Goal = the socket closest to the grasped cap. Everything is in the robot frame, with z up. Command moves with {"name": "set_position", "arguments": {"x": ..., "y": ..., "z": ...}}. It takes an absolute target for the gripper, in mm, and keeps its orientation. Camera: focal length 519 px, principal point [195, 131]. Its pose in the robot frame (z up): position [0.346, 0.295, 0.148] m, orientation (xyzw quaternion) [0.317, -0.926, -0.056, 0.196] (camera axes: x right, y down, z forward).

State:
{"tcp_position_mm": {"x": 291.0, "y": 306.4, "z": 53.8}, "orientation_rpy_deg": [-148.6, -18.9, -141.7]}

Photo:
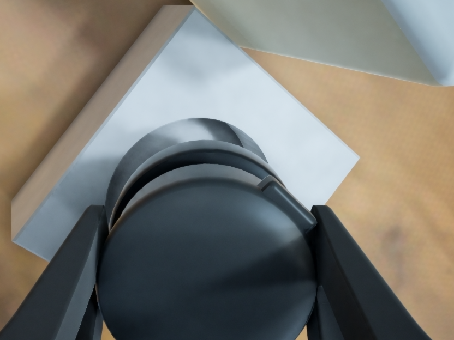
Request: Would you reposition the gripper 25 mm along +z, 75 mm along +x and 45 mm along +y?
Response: {"name": "set_position", "arguments": {"x": 366.0, "y": 351.4, "z": 78.8}}
